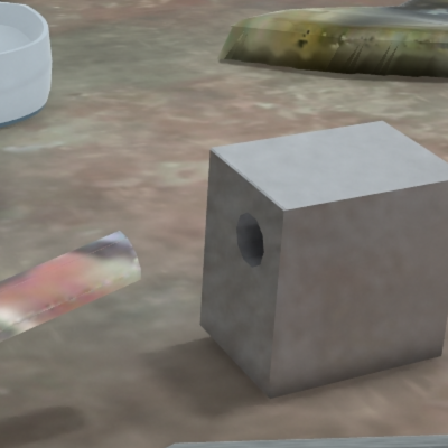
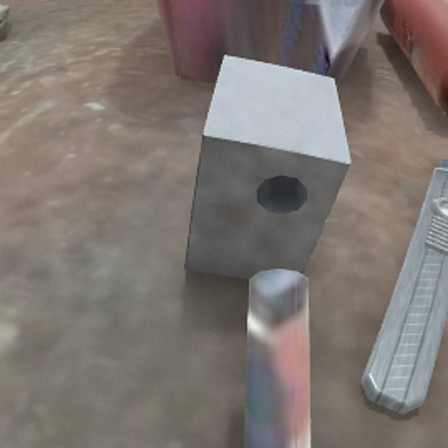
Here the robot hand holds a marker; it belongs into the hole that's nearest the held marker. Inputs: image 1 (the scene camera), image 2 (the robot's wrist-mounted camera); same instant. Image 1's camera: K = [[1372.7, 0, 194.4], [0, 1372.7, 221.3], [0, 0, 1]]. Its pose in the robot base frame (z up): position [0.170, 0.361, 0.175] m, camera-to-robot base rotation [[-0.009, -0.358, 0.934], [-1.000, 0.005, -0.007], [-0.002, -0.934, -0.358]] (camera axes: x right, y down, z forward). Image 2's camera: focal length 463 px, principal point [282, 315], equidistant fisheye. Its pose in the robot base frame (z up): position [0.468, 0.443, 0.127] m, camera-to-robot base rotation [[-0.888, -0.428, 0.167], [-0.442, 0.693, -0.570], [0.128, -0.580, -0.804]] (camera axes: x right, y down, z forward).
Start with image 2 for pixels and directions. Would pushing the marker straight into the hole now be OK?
Not yet. Swing the marker's back end 13 deg towards the camera, pivoting on its leading end. Move the marker 0.5 mm right and 1.7 mm away from the camera. Then guide it straight in.
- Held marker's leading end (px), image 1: [127, 255]
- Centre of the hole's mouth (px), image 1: [249, 239]
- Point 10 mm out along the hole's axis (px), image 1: [216, 246]
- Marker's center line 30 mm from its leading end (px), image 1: [20, 302]
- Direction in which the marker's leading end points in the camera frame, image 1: [0.86, -0.37, 0.35]
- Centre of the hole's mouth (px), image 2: [281, 195]
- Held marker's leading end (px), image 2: [279, 282]
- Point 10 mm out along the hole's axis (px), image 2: [281, 218]
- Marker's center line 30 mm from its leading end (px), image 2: [278, 407]
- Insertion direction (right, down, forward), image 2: [0.00, -0.81, 0.59]
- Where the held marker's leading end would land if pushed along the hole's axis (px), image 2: [279, 190]
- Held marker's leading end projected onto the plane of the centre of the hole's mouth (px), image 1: [248, 233]
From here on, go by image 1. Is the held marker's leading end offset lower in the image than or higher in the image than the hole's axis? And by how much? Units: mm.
Higher, 1.8 mm
